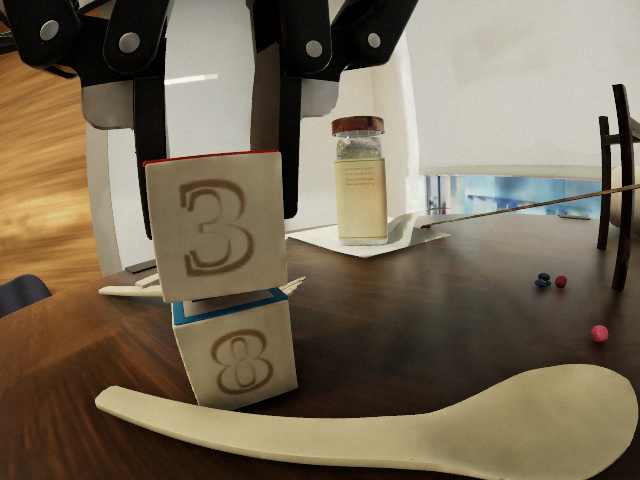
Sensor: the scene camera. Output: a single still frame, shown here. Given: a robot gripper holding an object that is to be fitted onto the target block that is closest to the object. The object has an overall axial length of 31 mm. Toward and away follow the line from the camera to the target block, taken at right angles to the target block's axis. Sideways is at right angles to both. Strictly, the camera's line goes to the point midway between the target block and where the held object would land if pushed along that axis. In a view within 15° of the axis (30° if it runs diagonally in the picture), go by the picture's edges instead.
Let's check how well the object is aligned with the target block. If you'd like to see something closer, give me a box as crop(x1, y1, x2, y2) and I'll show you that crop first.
crop(150, 160, 410, 420)
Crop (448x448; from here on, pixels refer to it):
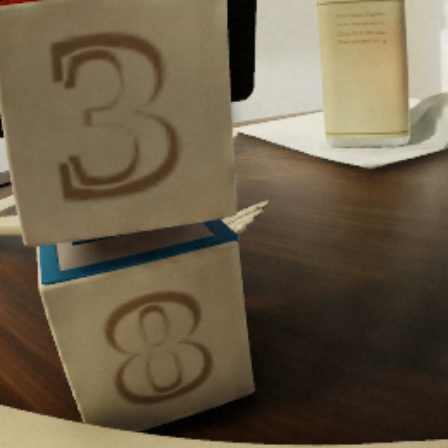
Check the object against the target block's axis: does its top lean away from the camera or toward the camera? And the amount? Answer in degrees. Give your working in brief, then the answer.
If it were straight, the object would be seen about 73° from end-on
It's seen about 72° from end-on
Its top leans 73 - 72 = 1° toward the camera, so its lower end points away from the camera
Answer: toward, 1 degree
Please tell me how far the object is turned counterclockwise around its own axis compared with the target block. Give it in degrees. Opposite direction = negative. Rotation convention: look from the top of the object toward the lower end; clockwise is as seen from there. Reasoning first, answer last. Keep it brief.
Across its lower end, its midline runs from (41, 211) to (218, 184)
Matched to the target block, that would run from (40, 217) to (214, 180)
So it's rolled about 11° clockwise
Answer: -11
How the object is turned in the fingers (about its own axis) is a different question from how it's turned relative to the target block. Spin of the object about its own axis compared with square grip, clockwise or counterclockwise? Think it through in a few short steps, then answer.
Across its lower end, its midline runs from (41, 211) to (218, 184)
Square in the fingers, that would run from (40, 217) to (214, 180)
So it's rolled about 12° clockwise
Answer: clockwise
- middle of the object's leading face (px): (129, 198)
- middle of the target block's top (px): (124, 225)
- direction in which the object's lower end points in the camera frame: [0.06, 0.97, 0.23]
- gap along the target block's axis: 4.5 mm
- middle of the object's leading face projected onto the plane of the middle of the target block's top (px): (134, 225)
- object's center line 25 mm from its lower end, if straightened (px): (108, 34)
